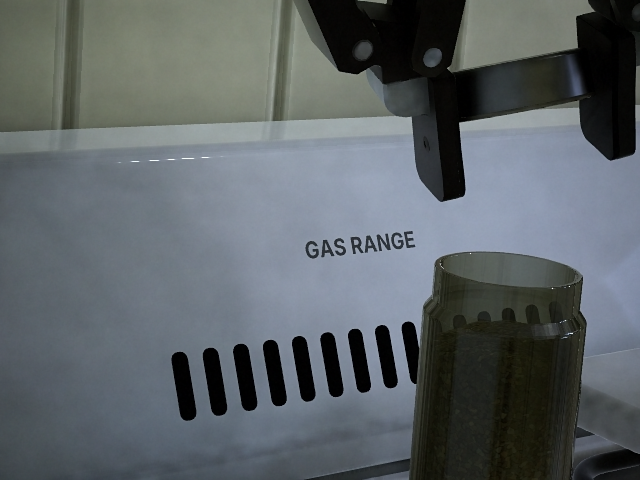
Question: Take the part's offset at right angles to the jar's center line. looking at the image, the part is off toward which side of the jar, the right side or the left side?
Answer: the left side
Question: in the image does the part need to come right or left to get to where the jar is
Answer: right
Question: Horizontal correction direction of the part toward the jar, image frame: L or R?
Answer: R
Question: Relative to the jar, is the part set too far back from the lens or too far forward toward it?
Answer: Too far back from the lens, 18.2 mm.
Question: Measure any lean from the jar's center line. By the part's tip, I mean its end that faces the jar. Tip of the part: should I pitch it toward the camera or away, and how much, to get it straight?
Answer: Away, 6°
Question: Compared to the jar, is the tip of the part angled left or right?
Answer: Right.
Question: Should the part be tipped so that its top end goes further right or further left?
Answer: right
